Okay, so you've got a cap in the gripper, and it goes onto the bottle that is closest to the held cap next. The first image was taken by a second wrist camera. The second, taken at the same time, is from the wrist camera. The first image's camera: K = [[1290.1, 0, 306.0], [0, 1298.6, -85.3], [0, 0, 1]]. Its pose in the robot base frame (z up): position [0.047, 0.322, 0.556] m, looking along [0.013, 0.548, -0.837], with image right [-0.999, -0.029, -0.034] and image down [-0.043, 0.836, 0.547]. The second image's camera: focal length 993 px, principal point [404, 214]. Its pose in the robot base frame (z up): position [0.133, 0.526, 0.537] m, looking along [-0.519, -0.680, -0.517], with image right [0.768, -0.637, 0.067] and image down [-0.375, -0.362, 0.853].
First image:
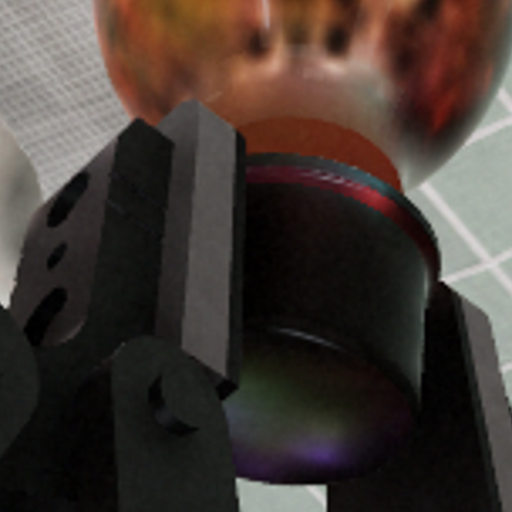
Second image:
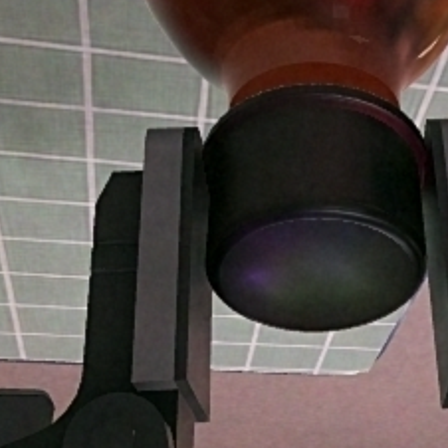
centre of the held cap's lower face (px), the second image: [316, 163]
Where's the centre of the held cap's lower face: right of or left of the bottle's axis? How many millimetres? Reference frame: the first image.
0.4 mm right
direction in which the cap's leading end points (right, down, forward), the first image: [0.12, -0.62, 0.77]
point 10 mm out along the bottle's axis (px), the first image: [291, 263]
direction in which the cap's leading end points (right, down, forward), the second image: [-0.06, -0.78, 0.62]
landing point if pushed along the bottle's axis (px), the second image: [315, 119]
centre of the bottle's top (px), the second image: [315, 117]
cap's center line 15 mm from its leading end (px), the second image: [316, 243]
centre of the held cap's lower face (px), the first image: [295, 248]
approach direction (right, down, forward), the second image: [-0.07, -0.85, 0.52]
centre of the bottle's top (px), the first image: [294, 198]
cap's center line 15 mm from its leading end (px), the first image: [278, 365]
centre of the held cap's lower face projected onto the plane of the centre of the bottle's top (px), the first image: [298, 196]
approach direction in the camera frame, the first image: [0.03, -0.55, 0.84]
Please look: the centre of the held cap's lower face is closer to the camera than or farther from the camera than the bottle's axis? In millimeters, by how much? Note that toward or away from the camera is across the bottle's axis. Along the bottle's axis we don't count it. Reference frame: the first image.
0.4 mm closer
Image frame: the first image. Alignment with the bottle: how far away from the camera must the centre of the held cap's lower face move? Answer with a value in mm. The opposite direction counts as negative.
0.4
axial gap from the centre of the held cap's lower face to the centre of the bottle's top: 8.2 mm
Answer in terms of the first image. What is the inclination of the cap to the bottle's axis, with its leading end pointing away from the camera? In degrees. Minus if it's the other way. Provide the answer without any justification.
-6
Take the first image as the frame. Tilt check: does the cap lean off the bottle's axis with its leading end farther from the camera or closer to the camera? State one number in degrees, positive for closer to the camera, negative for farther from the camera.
6
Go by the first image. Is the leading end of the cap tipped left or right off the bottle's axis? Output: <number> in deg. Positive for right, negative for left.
4
